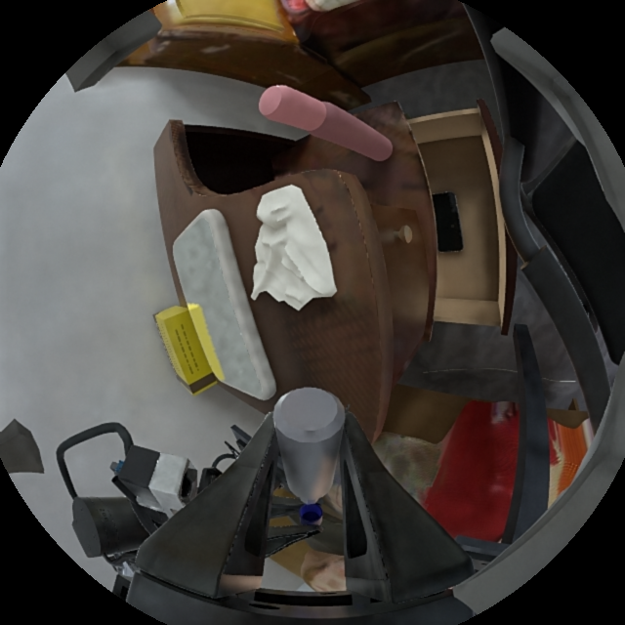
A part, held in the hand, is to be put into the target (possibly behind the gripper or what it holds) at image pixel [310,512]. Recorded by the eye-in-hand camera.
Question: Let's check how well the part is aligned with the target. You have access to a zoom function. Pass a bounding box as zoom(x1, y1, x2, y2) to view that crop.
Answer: zoom(260, 450, 360, 550)
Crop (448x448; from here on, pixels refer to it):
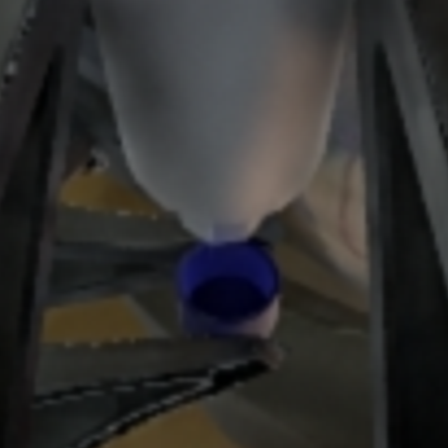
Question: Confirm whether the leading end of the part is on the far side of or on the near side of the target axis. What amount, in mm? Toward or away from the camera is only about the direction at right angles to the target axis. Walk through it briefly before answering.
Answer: Leading end at (221, 205), target at (227, 280)
Gap along the axis ≈ 26.6 mm
Pushed straight in, it lands at (221, 258)
Its miss has a component of 22.1 px to the far side
Scale that way ≈ 5.01 px/mm
Offset = 22.1 / 5.01 = 4.4 mm
Answer: 4.4 mm to the far side
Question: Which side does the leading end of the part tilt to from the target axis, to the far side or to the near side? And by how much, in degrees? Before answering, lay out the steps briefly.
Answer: If it were straight, the part would be seen about 22° from end-on
It's seen about 18° from end-on
Its rear end leans 22 - 18 = 4° to the near side, so its leading end points to the far side
Answer: 4° to the far side
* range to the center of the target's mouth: 20.1 cm
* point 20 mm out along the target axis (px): (228, 243)
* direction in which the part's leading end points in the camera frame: [0.00, 0.88, 0.47]
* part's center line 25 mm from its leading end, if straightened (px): (221, 139)
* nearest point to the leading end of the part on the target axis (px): (228, 229)
